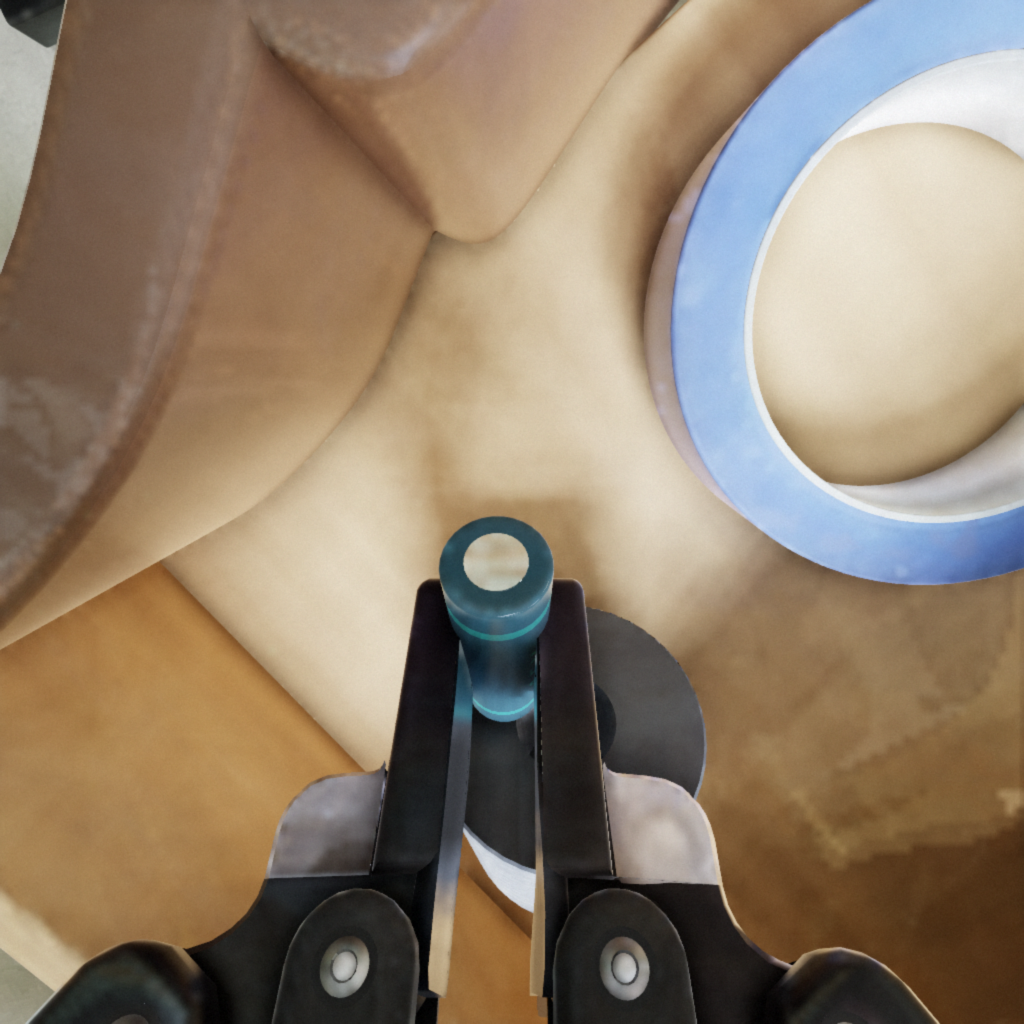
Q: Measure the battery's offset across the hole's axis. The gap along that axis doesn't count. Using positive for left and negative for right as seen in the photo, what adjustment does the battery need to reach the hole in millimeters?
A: -11 mm
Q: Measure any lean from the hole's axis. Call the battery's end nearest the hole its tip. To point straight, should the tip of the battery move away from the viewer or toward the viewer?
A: toward
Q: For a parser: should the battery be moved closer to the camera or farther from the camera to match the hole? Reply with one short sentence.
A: It should be moved closer to the camera.
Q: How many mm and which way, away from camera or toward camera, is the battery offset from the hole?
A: 7 mm away from the camera.
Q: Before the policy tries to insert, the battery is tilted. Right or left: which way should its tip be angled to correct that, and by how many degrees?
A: Right, 3 degrees
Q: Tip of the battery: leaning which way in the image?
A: Left
